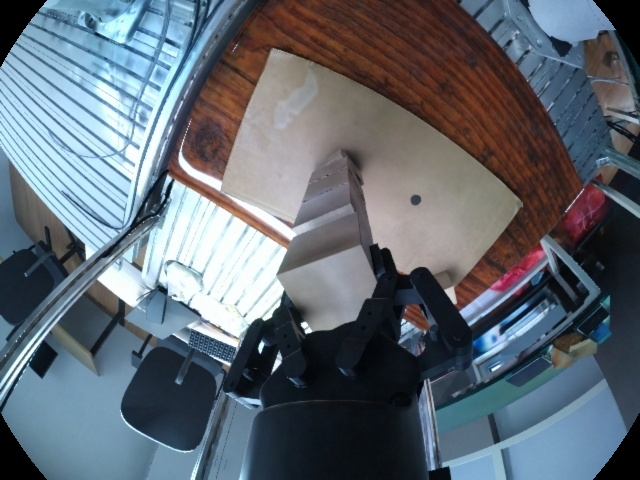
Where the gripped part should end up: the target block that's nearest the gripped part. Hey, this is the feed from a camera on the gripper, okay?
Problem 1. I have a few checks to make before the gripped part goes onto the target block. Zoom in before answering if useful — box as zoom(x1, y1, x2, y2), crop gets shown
zoom(250, 150, 440, 340)
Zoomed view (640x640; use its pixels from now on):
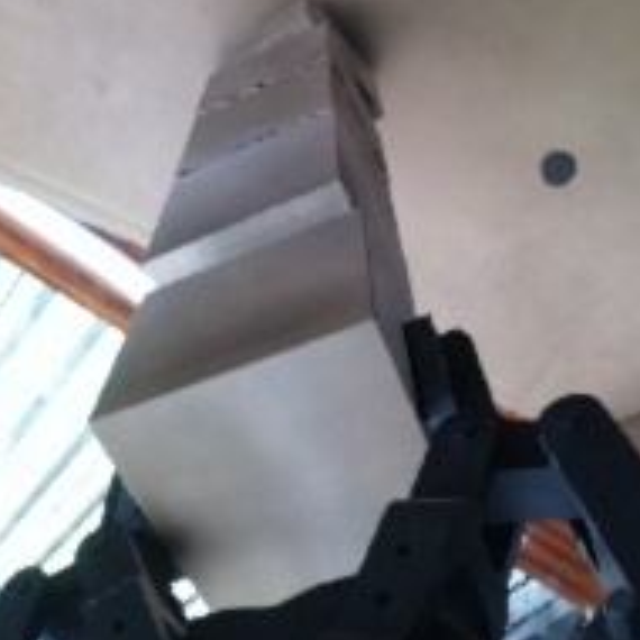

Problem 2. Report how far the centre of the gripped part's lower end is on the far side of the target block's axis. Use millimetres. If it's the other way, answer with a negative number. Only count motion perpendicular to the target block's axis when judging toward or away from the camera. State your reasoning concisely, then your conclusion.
Leading end at [299, 351], target block at [286, 313]
Gap along the axis ≈ 18.0 mm
Pushed straight on, it lands at [300, 313]
Its miss has a component of 0.5 px toward the camera
Scale that way ≈ 3.11 px/mm
Offset = 0.5 / 3.11 = 0.2 mm
So: -0.2

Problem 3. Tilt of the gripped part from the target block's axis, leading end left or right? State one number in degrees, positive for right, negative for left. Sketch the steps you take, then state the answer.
Leading end at [299, 351]
50 mm back along its center line: [291, 468]
If it were straight, that would be at [294, 487]
The difference has a component of 4.1 px left
At about 4.86 px/mm, that's 4.1 / 4.86 = 0.8 mm
Its tail end leans asin(0.8 / 50) = 1° that way, so its leading end points right
So: 1

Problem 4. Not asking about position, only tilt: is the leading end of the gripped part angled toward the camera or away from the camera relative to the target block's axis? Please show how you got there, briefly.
If it were straight, the gripped part would be seen about 35° from end-on
It's seen about 29° from end-on
Its tail end leans 35 - 29 = 6° toward the camera, so its leading end points away from the camera
So: Away

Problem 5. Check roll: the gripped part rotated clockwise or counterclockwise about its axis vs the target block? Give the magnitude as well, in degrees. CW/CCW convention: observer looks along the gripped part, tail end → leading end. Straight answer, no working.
Clockwise, 1 degree

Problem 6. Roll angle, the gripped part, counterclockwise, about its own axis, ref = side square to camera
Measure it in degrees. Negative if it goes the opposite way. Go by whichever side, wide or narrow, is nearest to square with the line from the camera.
26

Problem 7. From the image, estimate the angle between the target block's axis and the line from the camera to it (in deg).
32 degrees

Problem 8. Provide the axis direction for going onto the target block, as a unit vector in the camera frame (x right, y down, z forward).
[0.08, -0.52, 0.85]

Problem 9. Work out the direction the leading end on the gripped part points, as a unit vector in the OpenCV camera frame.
[0.09, -0.43, 0.90]

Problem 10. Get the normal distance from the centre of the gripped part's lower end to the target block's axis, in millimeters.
3.7 mm
